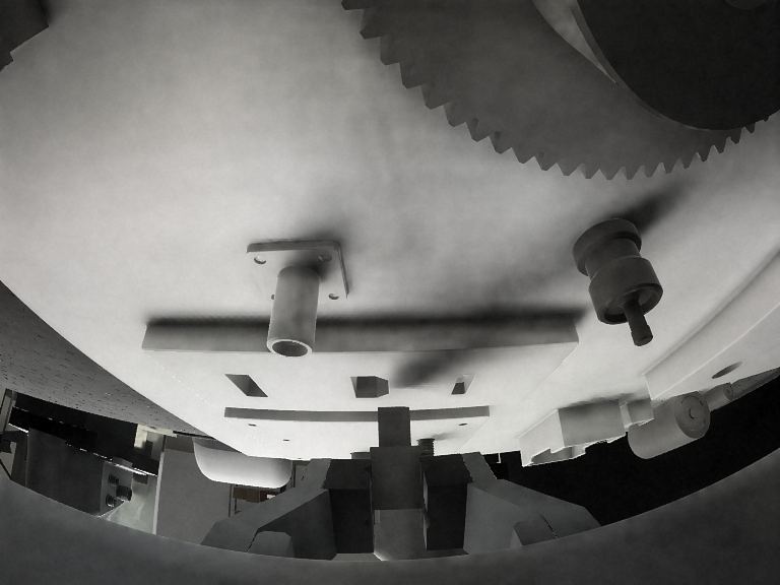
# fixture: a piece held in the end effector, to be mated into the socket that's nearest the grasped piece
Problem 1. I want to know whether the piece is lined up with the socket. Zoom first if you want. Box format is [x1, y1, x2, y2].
[250, 300, 470, 520]
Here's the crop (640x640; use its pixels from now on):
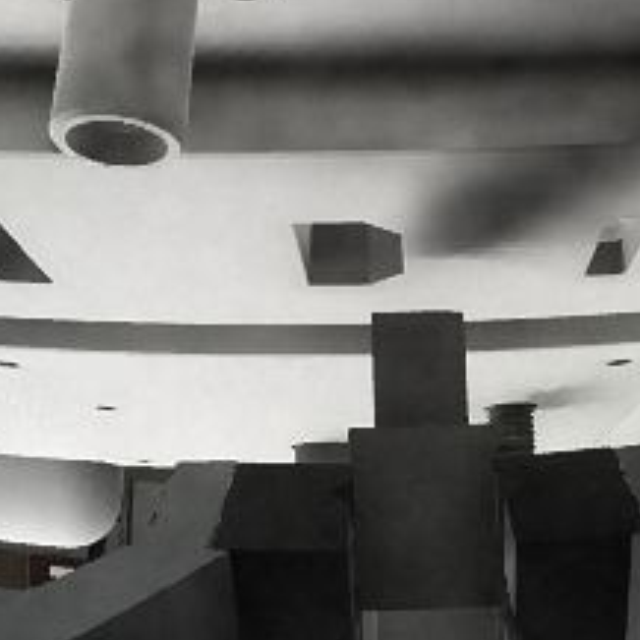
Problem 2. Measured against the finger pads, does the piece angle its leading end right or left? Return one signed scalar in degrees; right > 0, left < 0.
0
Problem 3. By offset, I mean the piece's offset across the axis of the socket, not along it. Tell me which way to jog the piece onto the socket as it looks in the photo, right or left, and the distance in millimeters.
Left, 6.2 millimeters
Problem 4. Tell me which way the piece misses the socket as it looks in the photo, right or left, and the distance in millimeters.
Right, 6.2 millimeters
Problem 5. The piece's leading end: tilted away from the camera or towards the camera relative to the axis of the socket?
towards
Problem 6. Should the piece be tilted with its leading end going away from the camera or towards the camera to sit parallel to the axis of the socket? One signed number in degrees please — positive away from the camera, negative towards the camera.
10
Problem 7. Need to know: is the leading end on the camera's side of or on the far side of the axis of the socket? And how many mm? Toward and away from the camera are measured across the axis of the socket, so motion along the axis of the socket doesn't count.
3.2 mm to the camera's side
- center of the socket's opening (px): (351, 257)
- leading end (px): (416, 321)
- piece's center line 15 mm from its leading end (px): (422, 479)
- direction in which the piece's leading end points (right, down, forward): [-0.03, -0.91, 0.42]
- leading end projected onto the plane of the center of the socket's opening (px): (414, 245)
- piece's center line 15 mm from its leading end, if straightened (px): (421, 478)
